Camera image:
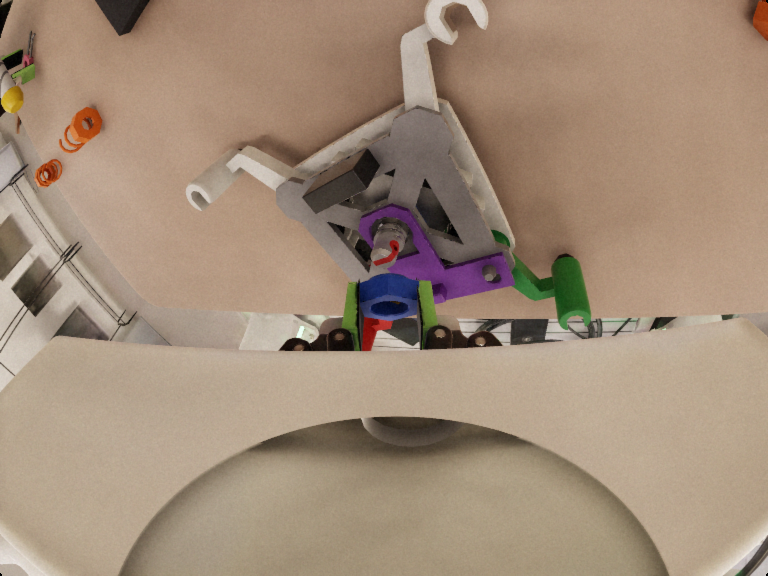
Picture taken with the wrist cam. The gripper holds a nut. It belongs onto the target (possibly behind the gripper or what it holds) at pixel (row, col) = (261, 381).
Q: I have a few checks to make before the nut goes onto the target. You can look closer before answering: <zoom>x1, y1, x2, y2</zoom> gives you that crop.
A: <zoom>340, 240, 440, 340</zoom>
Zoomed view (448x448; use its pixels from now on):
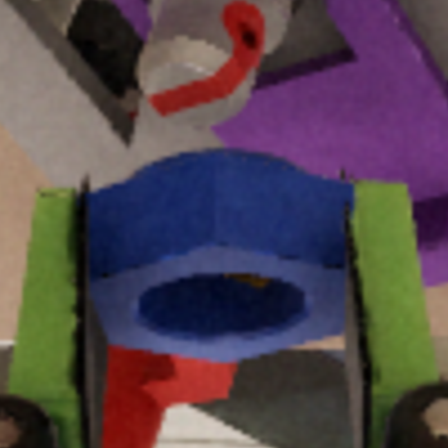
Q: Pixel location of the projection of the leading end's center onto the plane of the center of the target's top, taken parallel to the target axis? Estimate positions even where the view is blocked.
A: (244, 114)
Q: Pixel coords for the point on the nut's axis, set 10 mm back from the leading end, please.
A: (220, 266)
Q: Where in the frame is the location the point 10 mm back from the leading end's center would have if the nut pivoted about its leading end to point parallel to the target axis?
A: (199, 253)
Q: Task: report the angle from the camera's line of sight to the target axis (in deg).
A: 46
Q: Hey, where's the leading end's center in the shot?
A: (217, 195)
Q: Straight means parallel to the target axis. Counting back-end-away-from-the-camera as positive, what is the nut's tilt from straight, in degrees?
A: 12 degrees
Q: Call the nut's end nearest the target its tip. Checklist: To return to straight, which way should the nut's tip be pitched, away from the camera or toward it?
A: The tip should be pitched 12° away from the camera.
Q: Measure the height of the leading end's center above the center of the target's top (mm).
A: 15.4
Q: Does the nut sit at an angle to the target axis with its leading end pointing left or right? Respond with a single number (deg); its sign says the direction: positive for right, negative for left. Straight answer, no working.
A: -18
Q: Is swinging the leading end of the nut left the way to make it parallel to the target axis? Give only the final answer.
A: no
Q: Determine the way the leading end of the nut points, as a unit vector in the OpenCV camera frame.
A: [-0.02, -0.90, 0.44]
